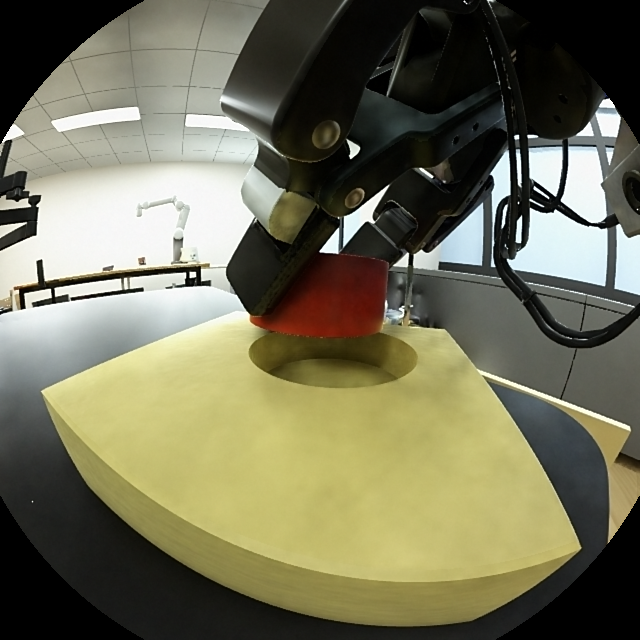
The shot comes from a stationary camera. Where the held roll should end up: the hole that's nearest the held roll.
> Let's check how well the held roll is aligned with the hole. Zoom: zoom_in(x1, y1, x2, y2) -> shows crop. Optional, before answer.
zoom_in(110, 180, 460, 530)
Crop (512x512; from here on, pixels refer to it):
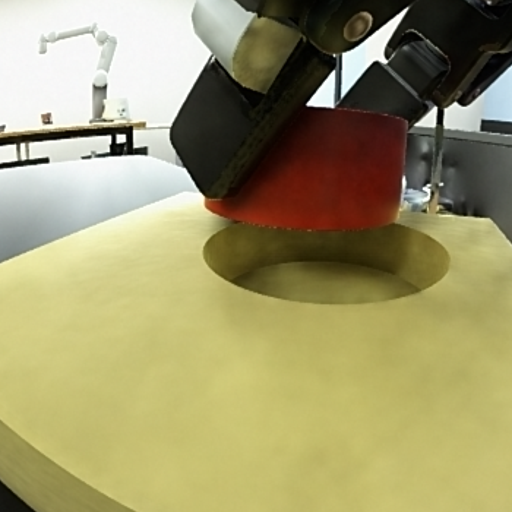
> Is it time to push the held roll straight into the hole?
No. Swing the held roll's rear end 2° left and 3° towards the camera, pivoting on its leading end. Move the held roll 6 mm right and 20 mm towards the camera. Then push it straight in.
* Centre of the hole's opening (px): (327, 244)
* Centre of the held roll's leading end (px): (301, 206)
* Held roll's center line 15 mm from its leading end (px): (305, 149)
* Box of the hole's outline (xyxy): [202, 213, 450, 304]
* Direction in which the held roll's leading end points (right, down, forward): [-0.07, 0.98, 0.18]
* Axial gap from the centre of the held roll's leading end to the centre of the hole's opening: 3 mm
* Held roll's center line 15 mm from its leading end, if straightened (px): (302, 149)
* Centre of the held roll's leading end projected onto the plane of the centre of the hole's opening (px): (301, 218)
